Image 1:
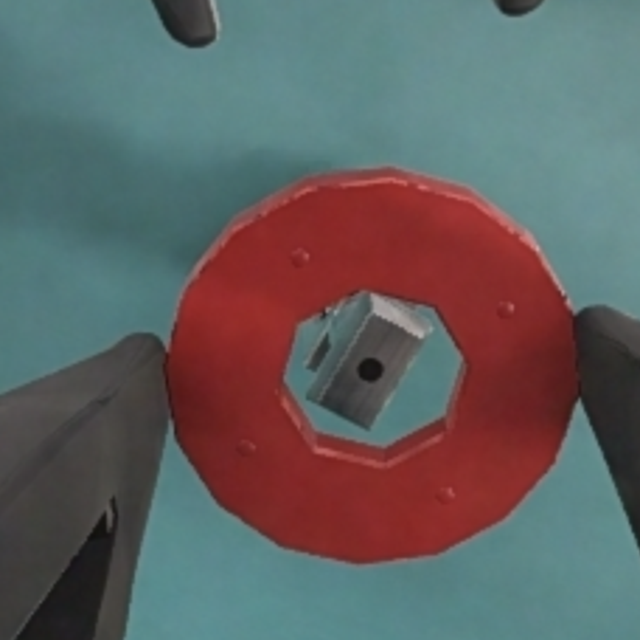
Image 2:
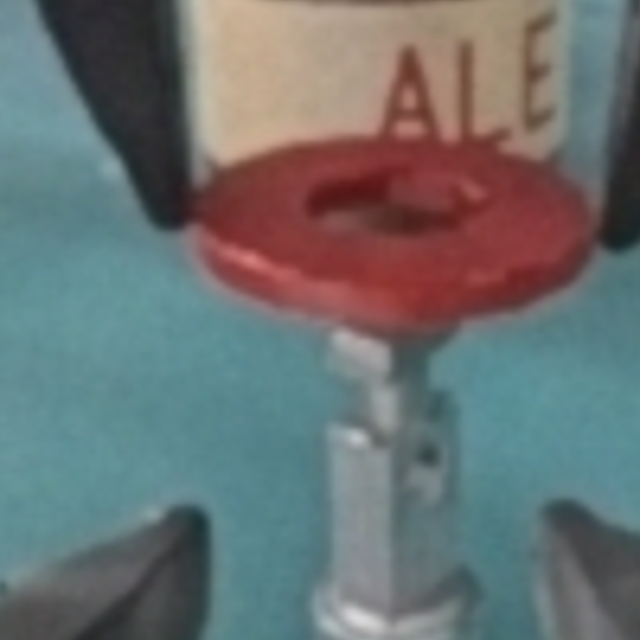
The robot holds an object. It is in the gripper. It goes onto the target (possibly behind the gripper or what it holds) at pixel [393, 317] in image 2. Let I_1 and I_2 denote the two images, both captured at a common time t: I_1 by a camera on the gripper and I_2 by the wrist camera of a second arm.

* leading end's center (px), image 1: (372, 361)
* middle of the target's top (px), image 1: (370, 370)
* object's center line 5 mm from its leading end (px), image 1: (374, 380)
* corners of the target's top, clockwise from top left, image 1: (372, 306), (428, 338), (369, 431), (312, 401)
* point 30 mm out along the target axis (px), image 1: (390, 484)
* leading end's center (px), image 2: (392, 241)
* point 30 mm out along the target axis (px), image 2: (389, 69)
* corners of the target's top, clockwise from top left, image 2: (331, 331), (399, 287), (453, 303), (386, 349)
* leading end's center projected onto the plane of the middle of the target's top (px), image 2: (394, 341)
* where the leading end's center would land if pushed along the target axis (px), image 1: (365, 322)
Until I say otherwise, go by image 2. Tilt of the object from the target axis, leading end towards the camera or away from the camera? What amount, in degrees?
2° towards
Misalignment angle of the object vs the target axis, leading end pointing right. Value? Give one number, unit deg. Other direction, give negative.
-2
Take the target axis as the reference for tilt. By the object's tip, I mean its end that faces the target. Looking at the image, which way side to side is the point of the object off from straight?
Left
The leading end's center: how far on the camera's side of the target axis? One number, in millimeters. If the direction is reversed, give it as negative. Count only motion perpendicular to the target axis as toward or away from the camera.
5.9
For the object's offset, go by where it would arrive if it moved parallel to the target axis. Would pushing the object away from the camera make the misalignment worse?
No
